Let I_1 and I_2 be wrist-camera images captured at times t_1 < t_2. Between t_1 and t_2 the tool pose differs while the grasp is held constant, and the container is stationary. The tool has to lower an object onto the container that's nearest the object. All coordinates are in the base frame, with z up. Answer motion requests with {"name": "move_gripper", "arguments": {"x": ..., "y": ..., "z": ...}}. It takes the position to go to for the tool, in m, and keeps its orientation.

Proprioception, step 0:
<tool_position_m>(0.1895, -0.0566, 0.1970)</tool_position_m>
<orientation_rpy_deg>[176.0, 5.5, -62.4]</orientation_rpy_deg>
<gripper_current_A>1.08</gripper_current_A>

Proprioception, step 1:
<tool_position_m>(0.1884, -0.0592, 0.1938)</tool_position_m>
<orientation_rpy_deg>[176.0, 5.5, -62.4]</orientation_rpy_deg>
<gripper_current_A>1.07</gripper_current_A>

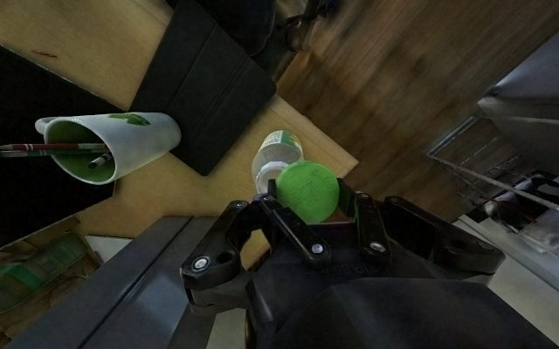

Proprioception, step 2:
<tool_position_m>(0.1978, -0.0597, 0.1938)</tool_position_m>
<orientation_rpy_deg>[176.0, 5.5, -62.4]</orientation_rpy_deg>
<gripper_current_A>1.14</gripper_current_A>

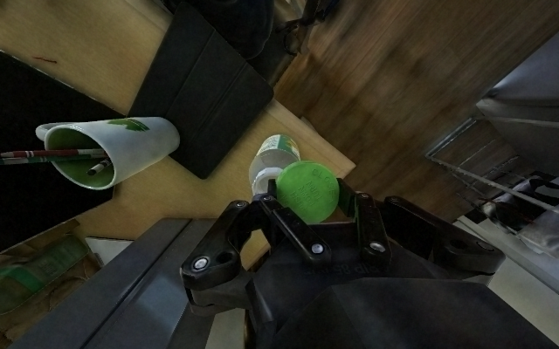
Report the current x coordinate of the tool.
0.1978
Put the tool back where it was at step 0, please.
{"name": "move_gripper", "arguments": {"x": 0.1895, "y": -0.0566, "z": 0.1970}}
